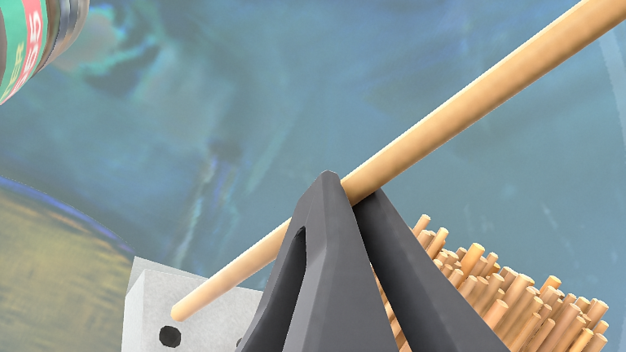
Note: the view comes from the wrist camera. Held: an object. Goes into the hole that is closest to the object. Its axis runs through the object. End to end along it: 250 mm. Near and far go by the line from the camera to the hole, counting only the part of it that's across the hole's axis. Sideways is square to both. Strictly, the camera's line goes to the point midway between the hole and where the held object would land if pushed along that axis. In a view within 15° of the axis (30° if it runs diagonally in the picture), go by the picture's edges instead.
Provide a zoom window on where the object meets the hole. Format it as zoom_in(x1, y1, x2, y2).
zoom_in(110, 232, 230, 352)
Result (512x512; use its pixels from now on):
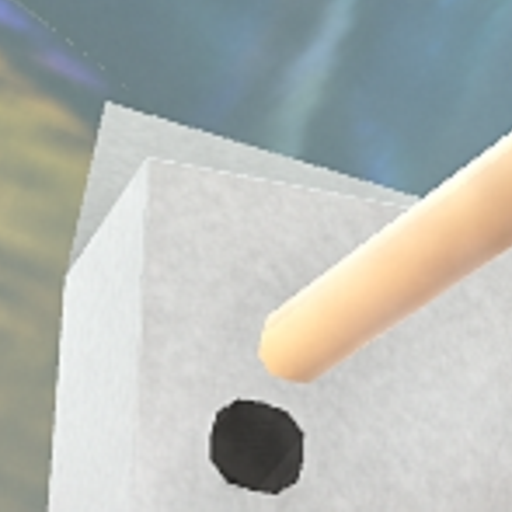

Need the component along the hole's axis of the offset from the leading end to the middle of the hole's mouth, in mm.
16.5 mm

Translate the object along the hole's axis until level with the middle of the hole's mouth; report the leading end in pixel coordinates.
(229, 426)

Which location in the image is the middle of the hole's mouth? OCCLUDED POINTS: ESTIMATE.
(257, 446)

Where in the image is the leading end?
(294, 346)

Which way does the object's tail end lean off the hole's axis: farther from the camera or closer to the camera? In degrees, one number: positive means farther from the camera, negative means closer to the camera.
-16

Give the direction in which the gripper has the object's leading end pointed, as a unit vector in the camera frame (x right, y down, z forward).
[-0.46, 0.38, 0.80]
